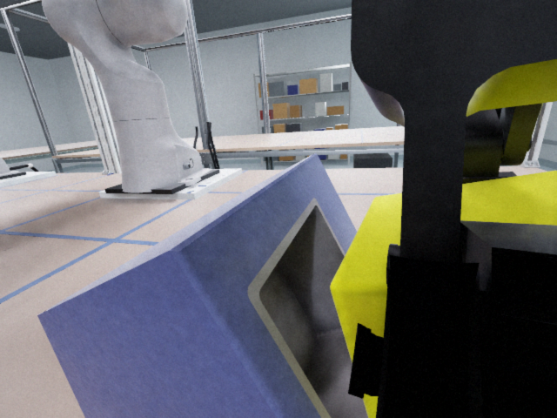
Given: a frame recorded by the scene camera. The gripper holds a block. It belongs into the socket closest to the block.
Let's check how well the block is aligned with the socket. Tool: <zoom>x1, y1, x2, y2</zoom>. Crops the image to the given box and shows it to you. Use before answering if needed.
<zoom>190, 78, 530, 418</zoom>
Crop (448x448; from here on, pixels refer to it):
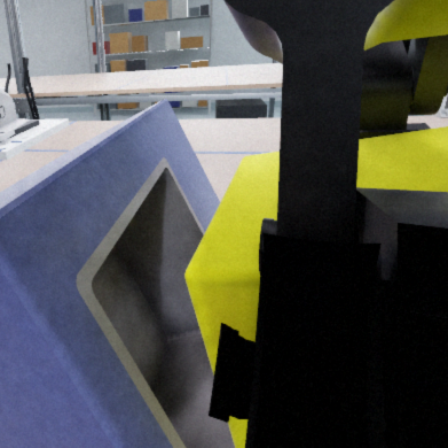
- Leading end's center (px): [246, 303]
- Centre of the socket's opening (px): [198, 311]
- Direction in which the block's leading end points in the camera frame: [-0.83, 0.13, 0.54]
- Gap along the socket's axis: 10.8 mm
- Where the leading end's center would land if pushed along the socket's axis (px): [199, 313]
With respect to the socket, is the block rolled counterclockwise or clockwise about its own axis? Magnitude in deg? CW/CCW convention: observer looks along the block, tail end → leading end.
0.0 deg
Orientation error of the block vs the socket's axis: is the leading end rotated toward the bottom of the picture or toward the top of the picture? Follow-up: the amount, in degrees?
Up, 15.5 deg
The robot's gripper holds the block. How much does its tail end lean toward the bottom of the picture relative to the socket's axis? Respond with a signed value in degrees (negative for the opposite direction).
+15.5
